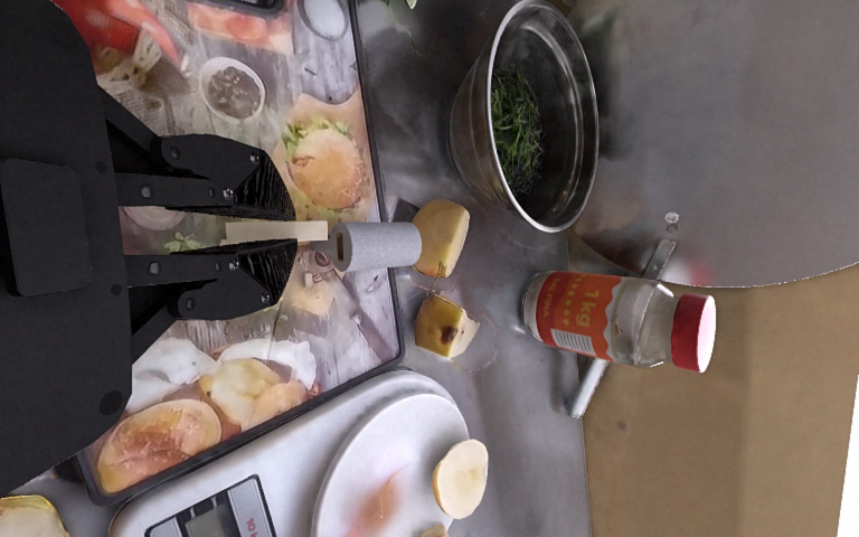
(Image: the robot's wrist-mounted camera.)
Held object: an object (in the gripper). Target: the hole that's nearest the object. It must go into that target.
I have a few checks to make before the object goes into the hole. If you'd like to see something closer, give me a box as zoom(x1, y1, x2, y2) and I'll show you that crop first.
zoom(230, 160, 350, 280)
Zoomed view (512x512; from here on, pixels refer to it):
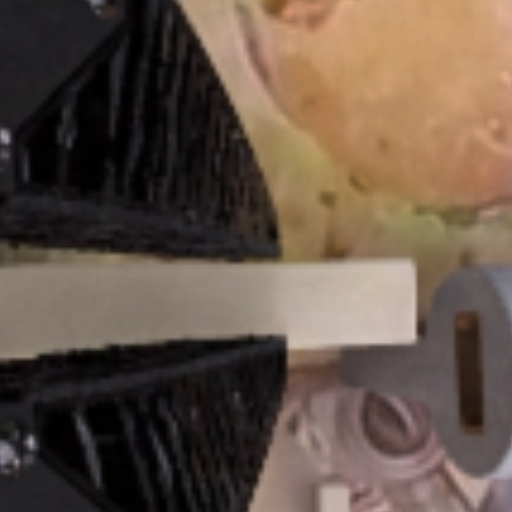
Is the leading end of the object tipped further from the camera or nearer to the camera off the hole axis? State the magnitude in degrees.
Nearer, 17 degrees
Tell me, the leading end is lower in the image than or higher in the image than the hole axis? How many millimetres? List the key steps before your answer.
Leading end at [416, 300], hole at [469, 373]
Gap along the axis ≈ 6.1 mm
Pushed straight in, it lands at [457, 300]
Its miss has a component of 73.2 px toward the top of the picture
Scale that way ≈ 7.18 px/mm
Offset = 73.2 / 7.18 = 10.2 mm
Answer: Higher, 10.2 mm
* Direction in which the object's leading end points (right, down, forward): [0.91, -0.07, 0.40]
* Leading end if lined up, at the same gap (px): [427, 375]
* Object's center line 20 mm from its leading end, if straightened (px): [269, 302]
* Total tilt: 17 degrees
